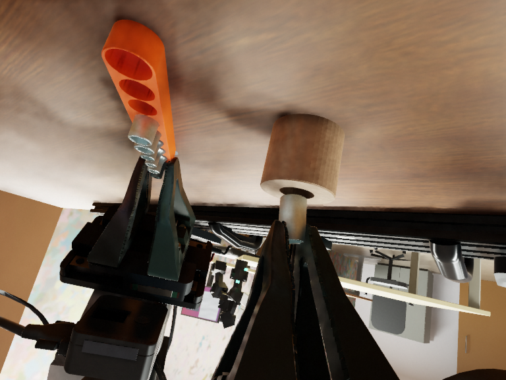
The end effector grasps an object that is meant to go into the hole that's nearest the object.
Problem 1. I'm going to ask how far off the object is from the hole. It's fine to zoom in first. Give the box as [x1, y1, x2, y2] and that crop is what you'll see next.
[250, 180, 350, 280]
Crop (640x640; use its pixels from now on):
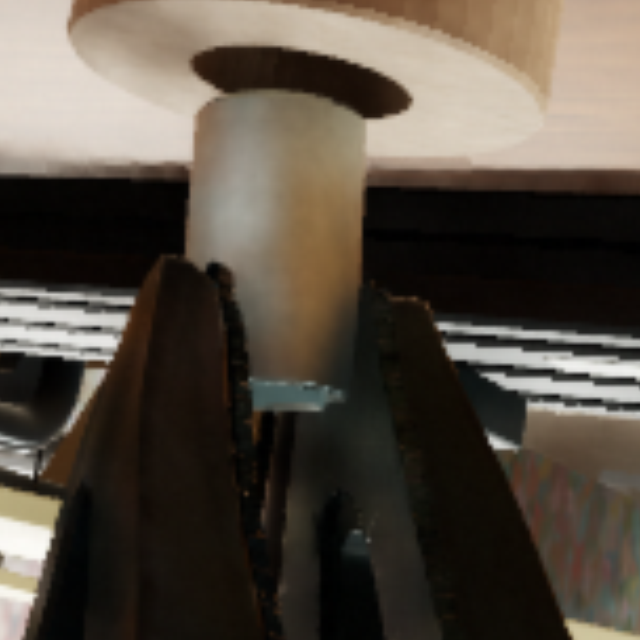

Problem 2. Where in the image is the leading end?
(280, 115)

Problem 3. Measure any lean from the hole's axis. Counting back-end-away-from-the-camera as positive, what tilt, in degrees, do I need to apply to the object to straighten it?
2.2 degrees

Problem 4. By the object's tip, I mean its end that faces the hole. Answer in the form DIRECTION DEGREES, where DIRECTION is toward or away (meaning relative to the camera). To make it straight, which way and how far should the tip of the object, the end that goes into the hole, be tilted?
toward 2.2

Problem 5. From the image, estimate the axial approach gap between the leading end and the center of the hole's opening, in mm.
2.0

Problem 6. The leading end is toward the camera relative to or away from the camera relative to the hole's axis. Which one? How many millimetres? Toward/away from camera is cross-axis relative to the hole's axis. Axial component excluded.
2.2 mm away

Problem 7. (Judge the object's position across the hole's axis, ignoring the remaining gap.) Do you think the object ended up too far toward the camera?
No

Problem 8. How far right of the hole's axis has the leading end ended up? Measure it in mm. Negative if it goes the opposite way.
-1.0

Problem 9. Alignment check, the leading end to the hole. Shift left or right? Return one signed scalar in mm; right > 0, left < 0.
1.0

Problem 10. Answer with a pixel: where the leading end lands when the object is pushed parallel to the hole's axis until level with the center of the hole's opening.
(285, 89)

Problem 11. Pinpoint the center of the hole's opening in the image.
(300, 84)

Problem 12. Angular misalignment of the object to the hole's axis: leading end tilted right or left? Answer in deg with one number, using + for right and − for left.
-6.8

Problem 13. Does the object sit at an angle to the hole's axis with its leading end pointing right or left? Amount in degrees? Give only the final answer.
6.8° left

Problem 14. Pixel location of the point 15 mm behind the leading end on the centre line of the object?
(268, 318)

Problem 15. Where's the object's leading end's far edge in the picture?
(276, 140)

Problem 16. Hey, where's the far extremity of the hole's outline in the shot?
(294, 113)

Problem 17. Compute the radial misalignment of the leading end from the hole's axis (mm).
2.4
